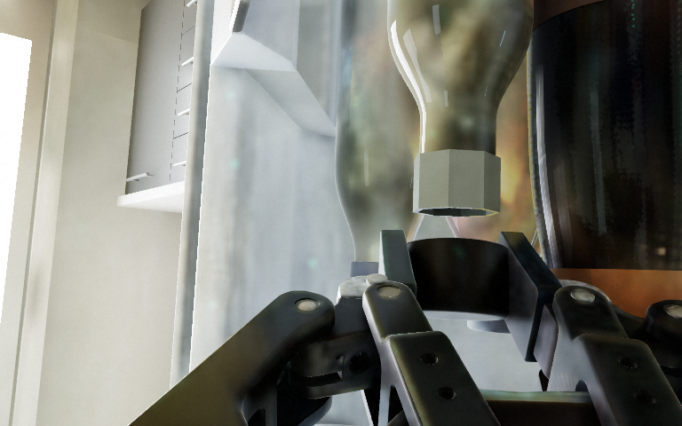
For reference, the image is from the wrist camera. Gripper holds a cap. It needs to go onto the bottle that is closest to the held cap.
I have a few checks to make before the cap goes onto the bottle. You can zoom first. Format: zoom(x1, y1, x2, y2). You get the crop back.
zoom(370, 170, 550, 350)
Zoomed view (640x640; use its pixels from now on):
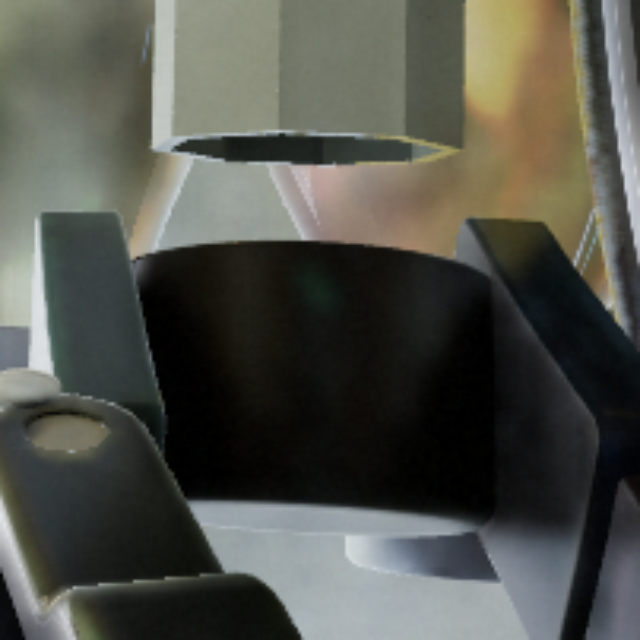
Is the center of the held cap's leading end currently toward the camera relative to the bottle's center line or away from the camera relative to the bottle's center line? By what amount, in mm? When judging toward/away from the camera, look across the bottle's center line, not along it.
Can't tell exactly from this view: probably between 8 mm toward and 3 mm away. A closer look or another angle would help.
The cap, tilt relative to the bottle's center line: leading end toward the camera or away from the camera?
Away
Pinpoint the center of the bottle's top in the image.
[301, 151]
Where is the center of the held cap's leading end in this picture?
[303, 277]
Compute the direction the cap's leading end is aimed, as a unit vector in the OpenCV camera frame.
[0.07, -0.97, 0.24]
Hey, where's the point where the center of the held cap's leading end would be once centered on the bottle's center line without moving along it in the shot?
[300, 277]
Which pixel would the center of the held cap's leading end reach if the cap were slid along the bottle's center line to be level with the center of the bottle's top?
[304, 152]
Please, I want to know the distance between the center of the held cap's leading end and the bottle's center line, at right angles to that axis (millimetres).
0 mm
